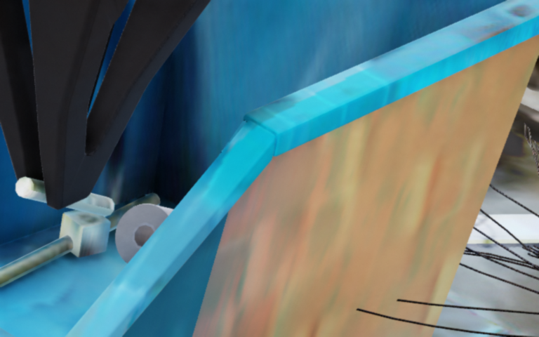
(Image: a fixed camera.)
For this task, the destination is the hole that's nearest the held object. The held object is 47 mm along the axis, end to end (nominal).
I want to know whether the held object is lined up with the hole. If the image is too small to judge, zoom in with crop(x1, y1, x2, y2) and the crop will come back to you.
crop(30, 130, 210, 310)
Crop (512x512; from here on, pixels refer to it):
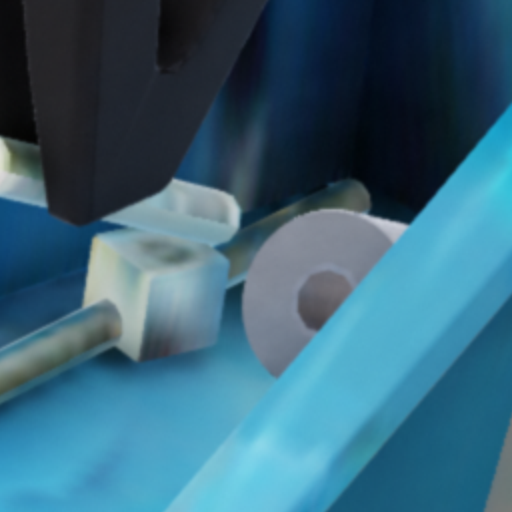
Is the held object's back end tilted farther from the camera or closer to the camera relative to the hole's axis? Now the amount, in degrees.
0°
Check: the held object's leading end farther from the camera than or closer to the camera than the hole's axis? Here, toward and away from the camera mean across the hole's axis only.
closer
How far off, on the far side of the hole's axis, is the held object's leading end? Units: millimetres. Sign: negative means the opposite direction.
-3
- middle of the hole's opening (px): (326, 302)
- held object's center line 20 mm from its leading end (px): (121, 195)
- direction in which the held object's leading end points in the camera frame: [0.36, 0.12, 0.93]
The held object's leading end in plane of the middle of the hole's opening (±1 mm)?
no
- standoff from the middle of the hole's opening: 34 mm
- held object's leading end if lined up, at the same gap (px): (177, 272)
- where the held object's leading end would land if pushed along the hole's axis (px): (364, 250)
